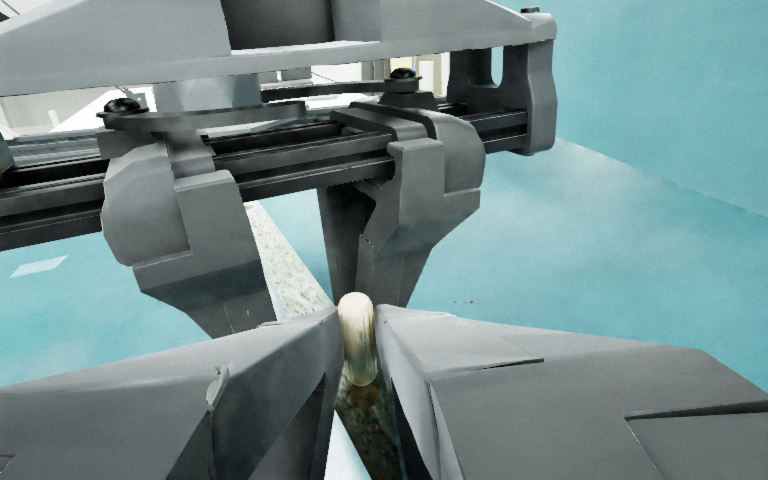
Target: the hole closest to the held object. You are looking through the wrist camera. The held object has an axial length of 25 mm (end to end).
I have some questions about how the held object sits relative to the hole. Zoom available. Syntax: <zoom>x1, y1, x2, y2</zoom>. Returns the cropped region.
<zoom>220, 260, 420, 460</zoom>
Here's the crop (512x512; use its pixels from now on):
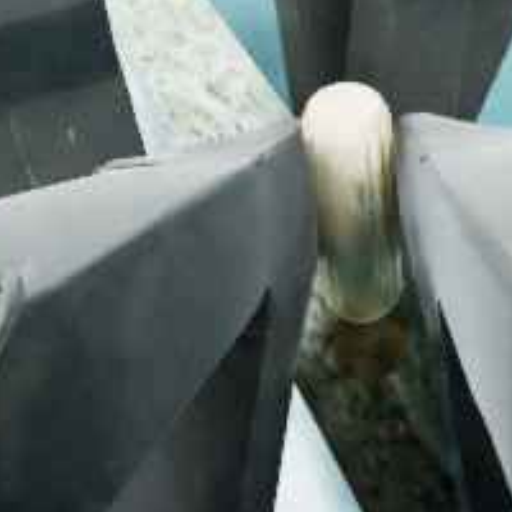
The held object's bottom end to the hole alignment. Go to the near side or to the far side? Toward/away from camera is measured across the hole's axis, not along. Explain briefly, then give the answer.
Leading end at (362, 299), hole at (368, 347)
Gap along the axis ≈ 1.3 mm
Pushed straight in, it lands at (363, 310)
Its miss has a component of 37.1 px to the far side
Scale that way ≈ 7.23 px/mm
Offset = 37.1 / 7.23 = 5.1 mm
Answer: near side
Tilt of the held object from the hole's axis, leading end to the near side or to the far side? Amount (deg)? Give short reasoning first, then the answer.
If it were straight, the held object would be seen about 49° from end-on
It's seen about 43° from end-on
Its top leans 49 - 43 = 6° to the near side, so its leading end points to the far side
Answer: 6° to the far side
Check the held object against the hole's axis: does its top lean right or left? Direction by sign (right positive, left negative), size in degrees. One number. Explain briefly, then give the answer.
Leading end at (362, 299)
20 mm back along its center line: (348, 142)
If it were straight, that would be at (346, 127)
The difference has a component of 0.5 px right
At about 11.1 px/mm, that's 0.5 / 11.1 = 0.0 mm
Its top leans asin(0.0 / 20) = 0° that way
Answer: 0
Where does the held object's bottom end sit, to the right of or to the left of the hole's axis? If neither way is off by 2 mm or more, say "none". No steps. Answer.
none
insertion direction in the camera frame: [0.05, 0.91, 0.42]
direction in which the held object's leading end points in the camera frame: [0.04, 0.85, 0.52]
